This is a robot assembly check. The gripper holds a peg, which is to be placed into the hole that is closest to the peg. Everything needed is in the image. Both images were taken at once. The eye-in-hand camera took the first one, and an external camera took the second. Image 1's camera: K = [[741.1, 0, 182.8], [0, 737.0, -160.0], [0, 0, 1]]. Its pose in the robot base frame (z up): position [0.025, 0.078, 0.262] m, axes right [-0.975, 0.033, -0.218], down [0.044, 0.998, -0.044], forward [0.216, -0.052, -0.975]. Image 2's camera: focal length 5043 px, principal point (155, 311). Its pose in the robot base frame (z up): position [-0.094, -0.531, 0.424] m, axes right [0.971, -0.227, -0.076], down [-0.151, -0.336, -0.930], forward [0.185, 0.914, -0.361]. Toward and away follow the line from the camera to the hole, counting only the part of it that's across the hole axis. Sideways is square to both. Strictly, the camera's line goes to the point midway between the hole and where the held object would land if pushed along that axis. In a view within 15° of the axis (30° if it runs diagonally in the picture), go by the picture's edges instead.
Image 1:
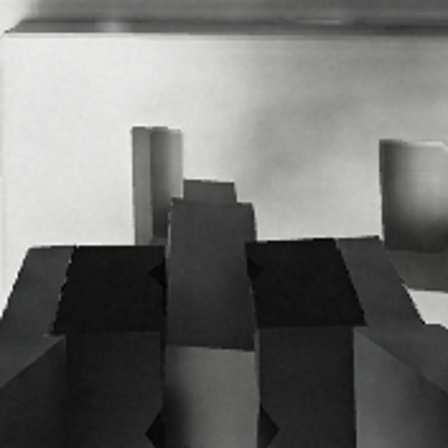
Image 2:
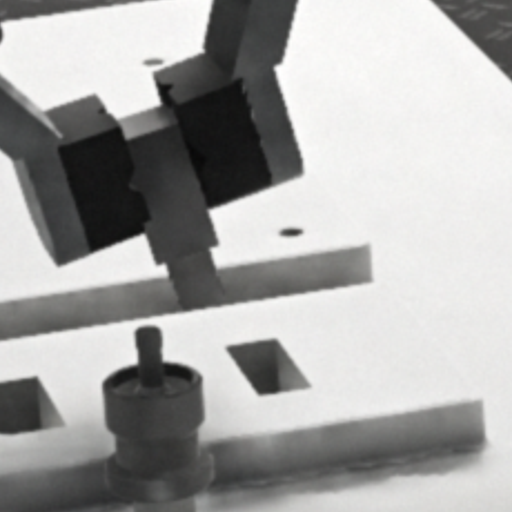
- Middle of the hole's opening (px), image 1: (158, 198)
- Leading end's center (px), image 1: (203, 252)
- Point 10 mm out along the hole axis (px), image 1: (139, 230)
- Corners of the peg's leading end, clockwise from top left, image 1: (183, 178), (234, 182), (224, 327), (173, 323)
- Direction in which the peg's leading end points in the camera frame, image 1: [0.00, 0.03, 1.00]
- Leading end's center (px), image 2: (195, 284)
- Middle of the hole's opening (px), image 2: (267, 366)
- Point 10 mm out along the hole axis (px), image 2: (263, 301)
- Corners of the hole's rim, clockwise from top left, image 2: (223, 345), (276, 337), (312, 387), (258, 395)
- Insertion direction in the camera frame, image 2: [0.08, 0.93, 0.36]
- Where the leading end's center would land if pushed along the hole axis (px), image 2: (203, 375)
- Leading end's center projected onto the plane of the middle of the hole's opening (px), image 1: (222, 204)

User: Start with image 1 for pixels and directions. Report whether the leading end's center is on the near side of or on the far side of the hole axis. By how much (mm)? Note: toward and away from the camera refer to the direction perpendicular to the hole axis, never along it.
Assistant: Near side, 4.2 mm

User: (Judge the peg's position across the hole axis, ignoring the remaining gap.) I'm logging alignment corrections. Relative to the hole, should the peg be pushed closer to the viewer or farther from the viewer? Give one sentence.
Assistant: It should be pushed farther from the viewer.

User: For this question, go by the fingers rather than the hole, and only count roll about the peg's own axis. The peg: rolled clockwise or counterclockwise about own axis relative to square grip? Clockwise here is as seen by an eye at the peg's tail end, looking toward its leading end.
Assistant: Clockwise

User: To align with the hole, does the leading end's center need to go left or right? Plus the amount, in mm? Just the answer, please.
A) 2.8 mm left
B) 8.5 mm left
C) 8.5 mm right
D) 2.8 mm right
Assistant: B

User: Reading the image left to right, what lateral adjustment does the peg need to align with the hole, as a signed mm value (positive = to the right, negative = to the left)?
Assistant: -8.5 mm

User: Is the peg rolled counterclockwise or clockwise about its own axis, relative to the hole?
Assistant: Clockwise

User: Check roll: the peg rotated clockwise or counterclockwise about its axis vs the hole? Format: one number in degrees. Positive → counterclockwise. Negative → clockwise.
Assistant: -6.2

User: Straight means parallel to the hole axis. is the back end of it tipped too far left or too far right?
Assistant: right

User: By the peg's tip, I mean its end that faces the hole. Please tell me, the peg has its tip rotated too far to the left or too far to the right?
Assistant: Too far to the left.
